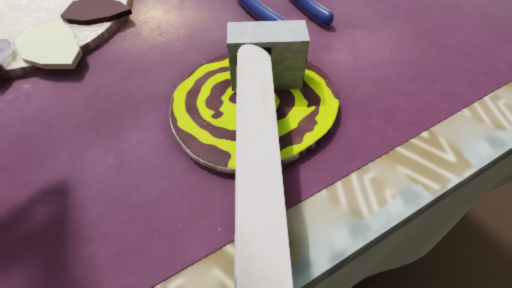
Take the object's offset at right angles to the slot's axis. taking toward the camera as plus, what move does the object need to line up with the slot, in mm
-3.3 mm
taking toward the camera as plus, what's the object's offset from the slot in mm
+3.3 mm
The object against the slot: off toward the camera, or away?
toward the camera
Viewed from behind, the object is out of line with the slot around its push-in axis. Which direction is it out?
Clockwise
